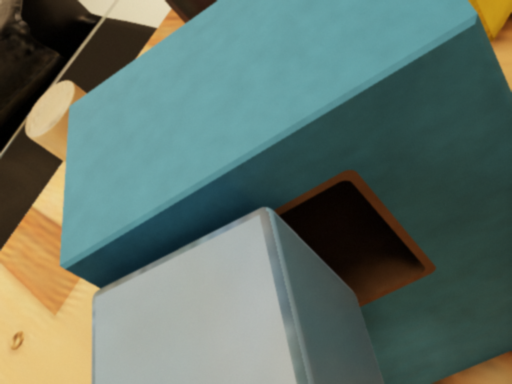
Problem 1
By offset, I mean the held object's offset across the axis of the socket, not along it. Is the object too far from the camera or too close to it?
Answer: Too close to the camera, by 4.6 mm.

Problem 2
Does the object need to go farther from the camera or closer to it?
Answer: Farther from the camera, by 4.6 mm.

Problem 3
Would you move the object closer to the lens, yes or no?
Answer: No

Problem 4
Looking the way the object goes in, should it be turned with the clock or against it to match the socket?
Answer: Against it

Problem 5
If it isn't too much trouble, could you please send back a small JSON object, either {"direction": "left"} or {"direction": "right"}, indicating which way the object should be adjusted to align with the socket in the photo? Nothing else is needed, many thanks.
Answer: {"direction": "right"}
